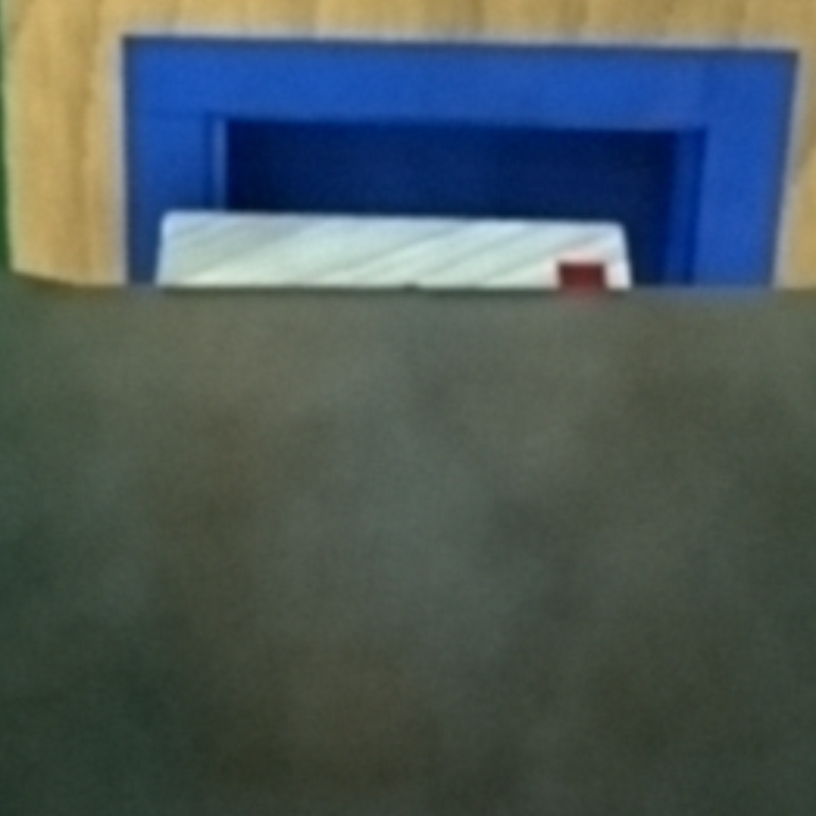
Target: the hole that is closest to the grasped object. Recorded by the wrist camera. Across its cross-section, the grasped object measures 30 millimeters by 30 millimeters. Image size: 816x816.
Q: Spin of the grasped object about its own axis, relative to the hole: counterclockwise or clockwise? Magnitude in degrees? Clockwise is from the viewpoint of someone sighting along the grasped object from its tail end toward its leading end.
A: 1 degree clockwise
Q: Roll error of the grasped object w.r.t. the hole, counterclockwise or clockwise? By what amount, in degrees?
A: 1 degree clockwise
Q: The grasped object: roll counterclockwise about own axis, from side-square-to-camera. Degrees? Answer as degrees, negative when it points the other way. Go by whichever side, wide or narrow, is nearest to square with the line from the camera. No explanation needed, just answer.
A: -2
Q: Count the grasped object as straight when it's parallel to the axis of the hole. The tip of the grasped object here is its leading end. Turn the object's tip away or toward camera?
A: away
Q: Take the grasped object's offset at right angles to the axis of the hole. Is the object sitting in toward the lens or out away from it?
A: out
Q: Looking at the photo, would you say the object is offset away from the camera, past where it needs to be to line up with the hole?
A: Yes
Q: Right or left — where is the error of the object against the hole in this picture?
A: Left
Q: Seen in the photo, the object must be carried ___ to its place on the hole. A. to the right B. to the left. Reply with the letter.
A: A
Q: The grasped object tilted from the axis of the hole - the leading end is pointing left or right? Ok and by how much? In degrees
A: 1 degree left
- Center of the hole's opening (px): (444, 339)
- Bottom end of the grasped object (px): (383, 402)
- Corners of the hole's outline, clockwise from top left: (209, 119), (700, 129), (661, 543), (213, 529)
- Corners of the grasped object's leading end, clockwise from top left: (164, 209), (622, 221), (583, 578), (168, 565)
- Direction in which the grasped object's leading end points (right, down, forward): [0.05, -0.60, 0.80]
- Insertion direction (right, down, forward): [0.06, -0.52, 0.85]
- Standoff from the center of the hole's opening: 3 mm
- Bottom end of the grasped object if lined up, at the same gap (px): (445, 358)
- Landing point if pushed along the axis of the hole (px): (384, 383)
